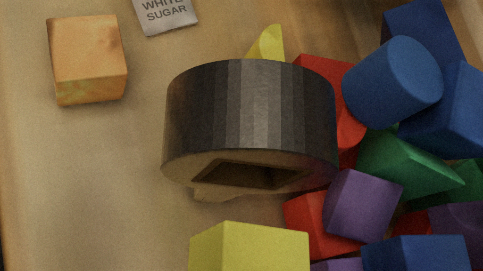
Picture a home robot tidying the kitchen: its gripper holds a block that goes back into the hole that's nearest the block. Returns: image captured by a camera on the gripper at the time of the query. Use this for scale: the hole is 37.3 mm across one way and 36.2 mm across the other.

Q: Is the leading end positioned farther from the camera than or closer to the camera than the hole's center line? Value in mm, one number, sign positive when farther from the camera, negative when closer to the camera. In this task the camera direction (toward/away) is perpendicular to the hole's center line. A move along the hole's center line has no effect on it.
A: -15.5
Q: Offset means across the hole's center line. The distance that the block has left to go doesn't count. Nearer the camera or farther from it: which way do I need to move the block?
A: Farther from it.
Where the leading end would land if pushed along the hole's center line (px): [248, 167]
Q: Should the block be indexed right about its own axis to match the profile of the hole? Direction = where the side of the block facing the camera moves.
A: No
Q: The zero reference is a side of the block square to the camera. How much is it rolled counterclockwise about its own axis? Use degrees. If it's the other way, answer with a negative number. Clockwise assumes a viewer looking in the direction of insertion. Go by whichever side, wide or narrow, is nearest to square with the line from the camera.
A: -28
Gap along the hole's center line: 28.1 mm
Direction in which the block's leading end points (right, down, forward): [0.02, -0.90, 0.43]
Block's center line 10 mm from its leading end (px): [246, 259]
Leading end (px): [247, 234]
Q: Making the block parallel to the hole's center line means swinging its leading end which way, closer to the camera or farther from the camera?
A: Closer
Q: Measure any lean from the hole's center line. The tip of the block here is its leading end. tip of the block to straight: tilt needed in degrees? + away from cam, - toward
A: -6°
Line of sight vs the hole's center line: 76°
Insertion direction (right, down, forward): [0.02, -0.94, 0.34]
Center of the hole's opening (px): [249, 176]
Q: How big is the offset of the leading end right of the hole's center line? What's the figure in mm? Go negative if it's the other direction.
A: -0.4
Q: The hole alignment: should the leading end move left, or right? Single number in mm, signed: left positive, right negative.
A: -0.4
